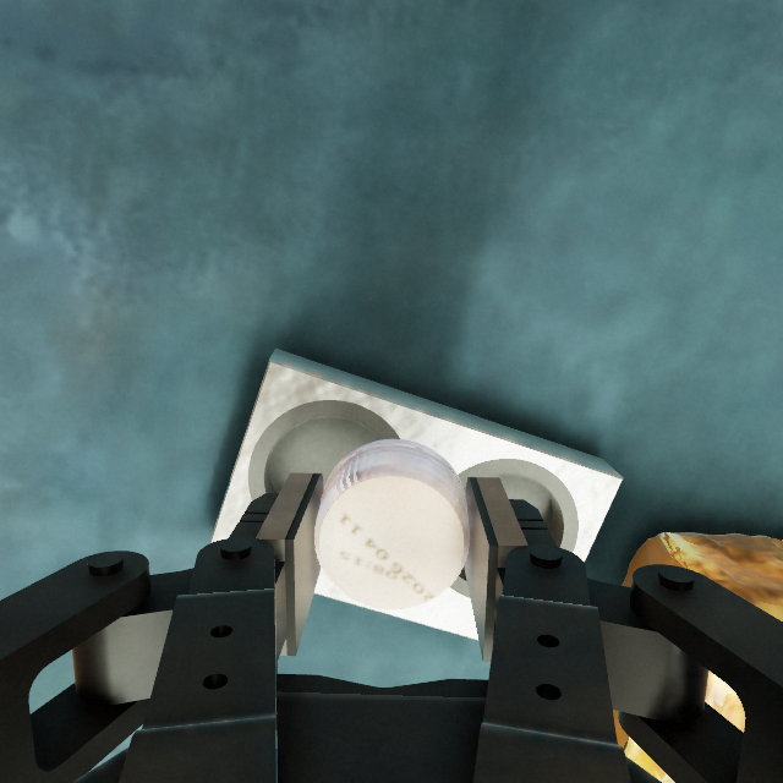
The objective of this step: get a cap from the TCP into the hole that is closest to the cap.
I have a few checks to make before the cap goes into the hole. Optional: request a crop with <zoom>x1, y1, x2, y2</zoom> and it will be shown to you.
<zoom>160, 260, 550, 650</zoom>
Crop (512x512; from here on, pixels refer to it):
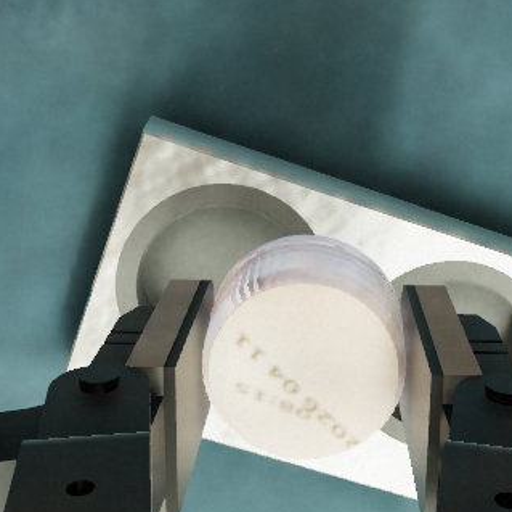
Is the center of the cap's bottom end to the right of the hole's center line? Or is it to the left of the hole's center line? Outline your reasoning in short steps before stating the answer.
Leading end at x=306, y=325, hole at x=222, y=286
Gap along the axis ≈ 22.4 mm
Pushed straight in, it lands at x=298, y=279
Its miss has a component of 76.3 px right
Scale that way ≈ 5.08 px/mm
Offset = 76.3 / 5.08 = 15.0 mm
So: right
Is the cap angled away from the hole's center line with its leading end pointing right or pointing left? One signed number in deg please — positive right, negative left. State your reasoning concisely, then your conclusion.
Leading end at x=306, y=325
10 mm back along its center line: x=305, y=349
If it were straight, that would be at x=310, y=351
The difference has a component of 5.2 px left
At about 6.16 px/mm, that's 5.2 / 6.16 = 0.8 mm
Its tail end leans asin(0.8 / 10) = 5° that way, so its leading end points right
So: 5
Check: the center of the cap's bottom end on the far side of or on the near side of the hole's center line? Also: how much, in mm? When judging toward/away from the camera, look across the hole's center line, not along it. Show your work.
Leading end at x=306, y=325, hole at x=222, y=286
Gap along the axis ≈ 22.4 mm
Pushed straight in, it lands at x=298, y=279
Its miss has a component of 3.0 px to the near side
Scale that way ≈ 4.78 px/mm
Offset = 3.0 / 4.78 = 0.6 mm
So: 0.6 mm to the near side
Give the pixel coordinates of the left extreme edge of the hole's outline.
x=135, y=292
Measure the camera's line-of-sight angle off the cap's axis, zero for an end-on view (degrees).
23
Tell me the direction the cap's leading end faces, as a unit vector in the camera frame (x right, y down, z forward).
[0.02, -0.22, 0.98]
